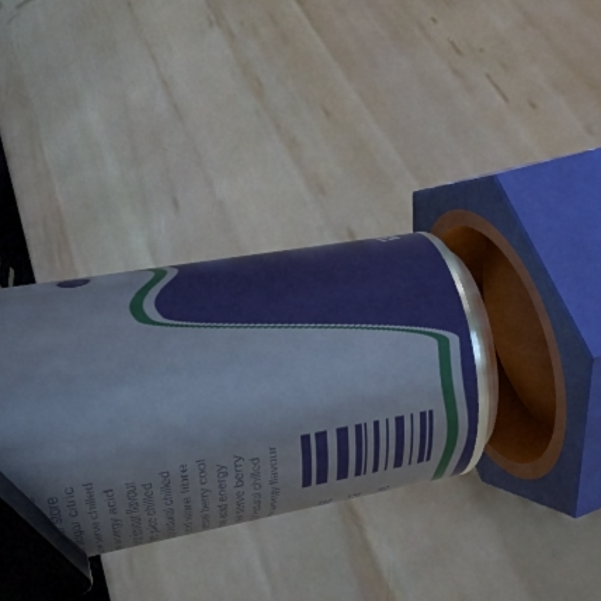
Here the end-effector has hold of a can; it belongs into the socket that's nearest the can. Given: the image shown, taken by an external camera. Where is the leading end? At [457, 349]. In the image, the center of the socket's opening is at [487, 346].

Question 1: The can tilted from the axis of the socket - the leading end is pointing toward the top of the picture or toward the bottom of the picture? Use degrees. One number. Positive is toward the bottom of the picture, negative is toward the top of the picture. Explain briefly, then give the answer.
Leading end at [457, 349]
50 mm back along its center line: [229, 389]
If it were straight, that would be at [239, 420]
The difference has a component of 32.8 px toward the top of the picture
At about 4.98 px/mm, that's 32.8 / 4.98 = 6.6 mm
Its rear end leans asin(6.6 / 50) = 8° that way, so its leading end points toward the bottom of the picture
Answer: 8
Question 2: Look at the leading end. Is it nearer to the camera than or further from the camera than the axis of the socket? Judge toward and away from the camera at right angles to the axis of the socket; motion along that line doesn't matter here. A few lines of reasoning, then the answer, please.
Leading end at [457, 349], socket at [487, 346]
Gap along the axis ≈ 8.5 mm
Pushed straight in, it lands at [491, 339]
Its miss has a component of 6.4 px nearer to the camera
Scale that way ≈ 1.91 px/mm
Offset = 6.4 / 1.91 = 3.4 mm
Answer: Nearer
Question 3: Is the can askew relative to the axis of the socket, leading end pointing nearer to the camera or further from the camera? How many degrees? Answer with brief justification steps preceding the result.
If it were straight, the can would be seen about 67° from end-on
It's seen about 70° from end-on
Its rear end leans 70 - 67 = 3° further from the camera, so its leading end points nearer to the camera
Answer: Nearer, 3°
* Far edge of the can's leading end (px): [427, 360]
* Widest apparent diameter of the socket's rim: 248 px
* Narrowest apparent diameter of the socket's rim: 105 px
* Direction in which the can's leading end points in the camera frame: [0.93, -0.16, 0.33]
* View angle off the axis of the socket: 65°
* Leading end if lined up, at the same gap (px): [454, 357]
